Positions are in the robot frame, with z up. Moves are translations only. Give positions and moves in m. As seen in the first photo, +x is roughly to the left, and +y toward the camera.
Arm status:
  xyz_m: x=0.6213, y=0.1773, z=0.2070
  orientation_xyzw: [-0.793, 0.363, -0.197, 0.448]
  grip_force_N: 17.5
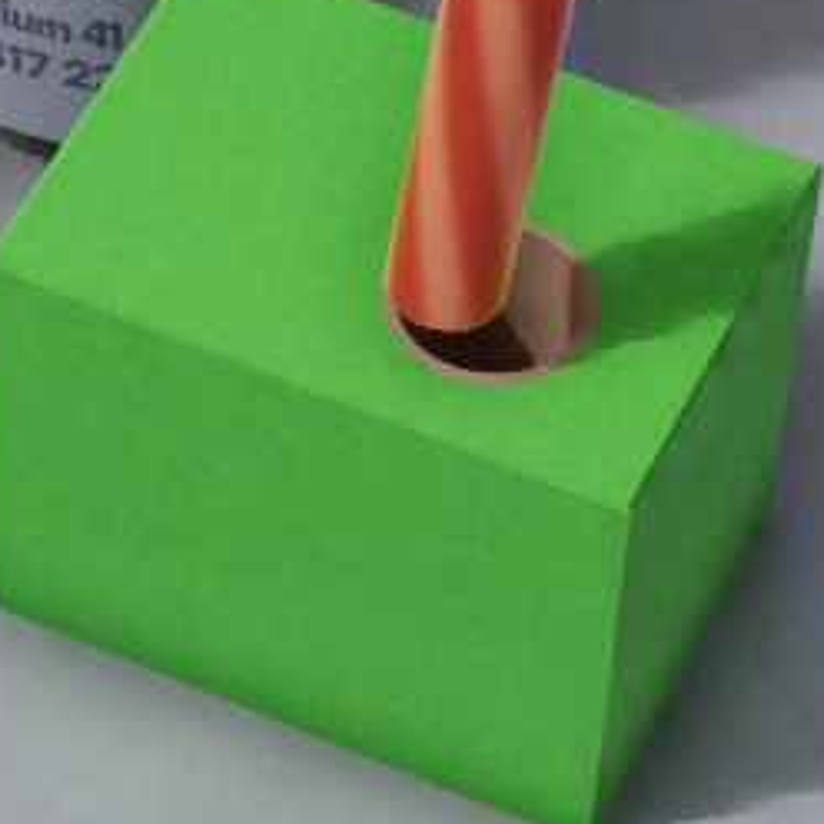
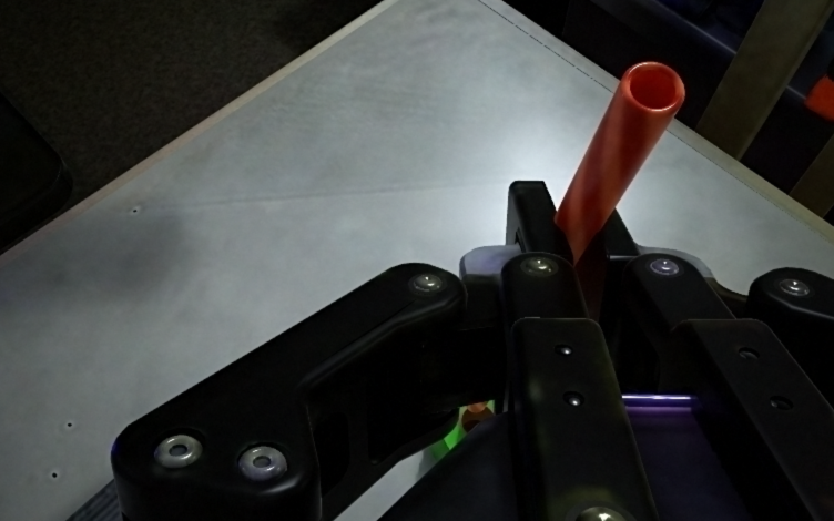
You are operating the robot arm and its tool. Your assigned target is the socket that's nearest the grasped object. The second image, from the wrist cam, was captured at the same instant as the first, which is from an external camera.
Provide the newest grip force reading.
17.5 N

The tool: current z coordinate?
0.2070
